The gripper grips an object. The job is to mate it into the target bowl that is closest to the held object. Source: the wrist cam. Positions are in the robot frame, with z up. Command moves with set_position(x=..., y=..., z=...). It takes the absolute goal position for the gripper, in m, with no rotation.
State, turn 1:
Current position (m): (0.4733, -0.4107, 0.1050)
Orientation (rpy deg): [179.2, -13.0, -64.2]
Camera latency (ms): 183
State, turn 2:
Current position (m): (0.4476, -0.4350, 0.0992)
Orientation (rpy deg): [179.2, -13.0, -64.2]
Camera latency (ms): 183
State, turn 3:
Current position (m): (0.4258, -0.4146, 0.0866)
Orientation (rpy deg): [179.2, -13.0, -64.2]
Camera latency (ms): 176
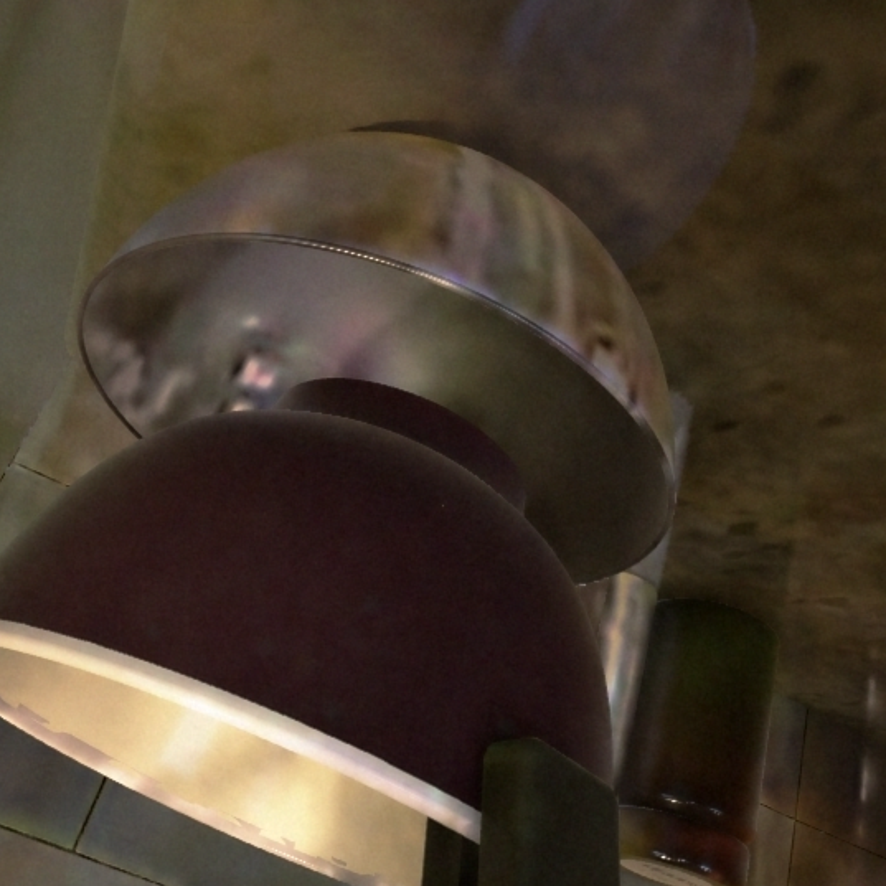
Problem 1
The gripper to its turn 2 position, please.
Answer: set_position(x=0.4476, y=-0.4350, z=0.0992)
